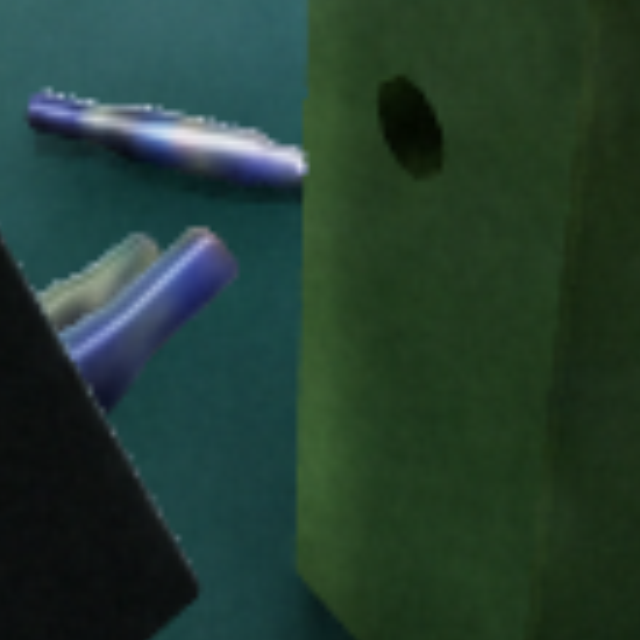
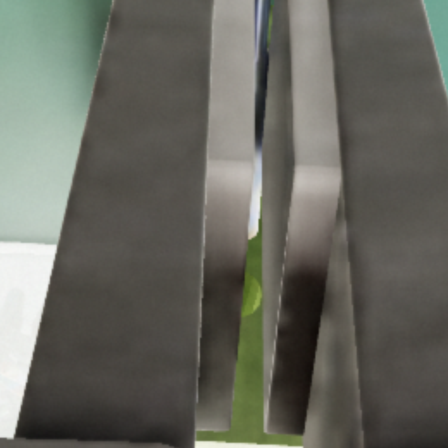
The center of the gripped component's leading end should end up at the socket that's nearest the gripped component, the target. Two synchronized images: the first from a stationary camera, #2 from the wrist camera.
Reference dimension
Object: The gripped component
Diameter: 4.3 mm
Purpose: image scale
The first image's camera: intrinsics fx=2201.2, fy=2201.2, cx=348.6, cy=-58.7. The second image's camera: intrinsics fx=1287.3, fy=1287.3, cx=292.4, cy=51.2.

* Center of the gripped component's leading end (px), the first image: (221, 246)
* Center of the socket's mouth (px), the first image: (410, 127)
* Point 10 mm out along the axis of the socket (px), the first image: (236, 198)
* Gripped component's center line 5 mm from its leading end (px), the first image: (140, 321)
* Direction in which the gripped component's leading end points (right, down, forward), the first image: [0.72, -0.64, 0.27]
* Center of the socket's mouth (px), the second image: (236, 293)
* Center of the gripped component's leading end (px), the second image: (242, 232)
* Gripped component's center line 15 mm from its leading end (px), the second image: (250, 110)
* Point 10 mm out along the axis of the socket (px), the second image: (245, 255)
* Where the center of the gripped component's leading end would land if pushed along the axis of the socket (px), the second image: (232, 276)
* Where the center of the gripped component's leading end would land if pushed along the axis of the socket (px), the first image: (415, 165)

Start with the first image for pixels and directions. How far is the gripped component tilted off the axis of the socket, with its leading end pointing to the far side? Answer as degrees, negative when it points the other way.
-15.9

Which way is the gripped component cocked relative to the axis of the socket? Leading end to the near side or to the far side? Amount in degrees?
15.9° to the near side

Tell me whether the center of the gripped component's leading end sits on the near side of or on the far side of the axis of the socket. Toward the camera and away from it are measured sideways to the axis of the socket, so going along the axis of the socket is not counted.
Far side

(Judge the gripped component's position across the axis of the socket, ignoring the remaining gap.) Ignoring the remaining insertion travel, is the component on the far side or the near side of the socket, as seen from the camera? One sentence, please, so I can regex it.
It is on the far side.

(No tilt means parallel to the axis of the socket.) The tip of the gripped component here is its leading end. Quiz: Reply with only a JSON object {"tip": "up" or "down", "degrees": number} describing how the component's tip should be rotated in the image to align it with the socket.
{"tip": "down", "degrees": 19.9}

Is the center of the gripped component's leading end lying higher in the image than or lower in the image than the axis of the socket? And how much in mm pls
1.8 mm lower

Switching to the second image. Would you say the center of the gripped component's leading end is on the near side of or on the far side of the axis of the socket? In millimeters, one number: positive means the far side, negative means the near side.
1.8

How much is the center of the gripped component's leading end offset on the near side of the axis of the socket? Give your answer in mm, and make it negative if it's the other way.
-1.8
